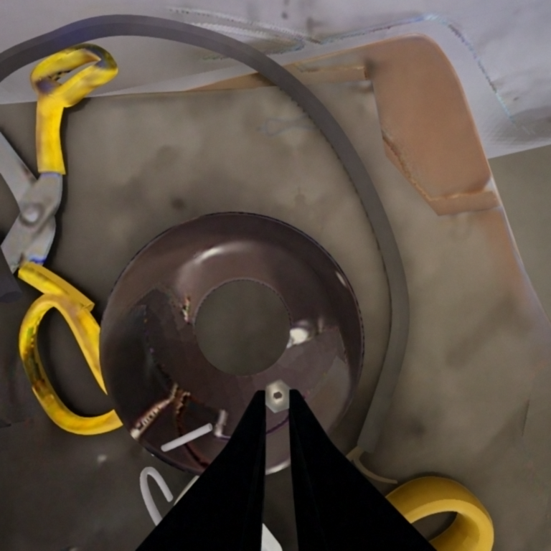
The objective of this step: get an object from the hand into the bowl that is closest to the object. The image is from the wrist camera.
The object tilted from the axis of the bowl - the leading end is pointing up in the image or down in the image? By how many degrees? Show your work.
Leading end at (277, 393)
10 mm back along its center line: (278, 402)
If it were straight, that would be at (278, 404)
The difference has a component of 2.0 px up in the image
At about 3.04 px/mm, that's 2.0 / 3.04 = 0.7 mm
Its tail end leans asin(0.7 / 10) = 4° that way, so its leading end points down in the image
=> 4° down
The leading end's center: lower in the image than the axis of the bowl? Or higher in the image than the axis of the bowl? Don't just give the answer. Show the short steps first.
Leading end at (277, 393), bowl at (233, 342)
Gap along the axis ≈ 5.7 mm
Pushed straight in, it lands at (277, 388)
Its miss has a component of 46.1 px down in the image
Scale that way ≈ 2.58 px/mm
Offset = 46.1 / 2.58 = 17.9 mm
=> Lower
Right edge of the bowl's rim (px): (362, 341)
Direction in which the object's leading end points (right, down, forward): [-0.02, 0.12, 0.99]
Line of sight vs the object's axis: 16°
